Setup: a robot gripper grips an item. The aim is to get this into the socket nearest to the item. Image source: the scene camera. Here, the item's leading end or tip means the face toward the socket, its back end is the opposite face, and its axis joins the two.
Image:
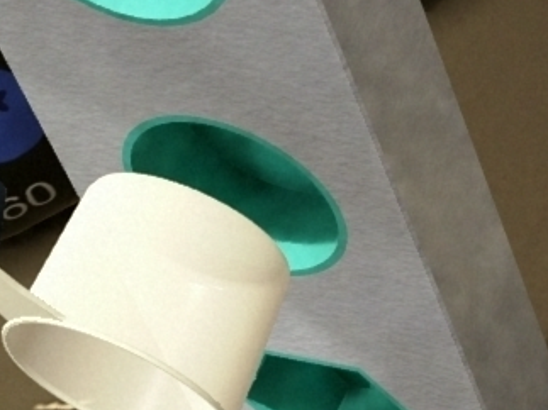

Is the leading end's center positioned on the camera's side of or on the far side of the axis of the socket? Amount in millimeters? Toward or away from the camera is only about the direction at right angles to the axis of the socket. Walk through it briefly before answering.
Leading end at [191, 229], socket at [232, 197]
Gap along the axis ≈ 18.9 mm
Pushed straight in, it lands at [229, 159]
Its miss has a component of 32.3 px towards the camera
Scale that way ≈ 2.53 px/mm
Offset = 32.3 / 2.53 = 12.8 mm
So: 12.8 mm to the camera's side
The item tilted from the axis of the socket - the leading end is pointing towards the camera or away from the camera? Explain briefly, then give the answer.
If it were straight, the item would be seen about 60° from end-on
It's seen about 68° from end-on
Its back end leans 68 - 60 = 8° away from the camera, so its leading end points towards the camera
So: Towards
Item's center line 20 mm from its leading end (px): [150, 315]
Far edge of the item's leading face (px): [172, 263]
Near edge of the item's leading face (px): [211, 193]
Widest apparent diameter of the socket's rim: 227 px
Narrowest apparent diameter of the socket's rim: 116 px
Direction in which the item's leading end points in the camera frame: [0.43, -0.82, 0.39]
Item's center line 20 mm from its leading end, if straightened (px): [149, 307]
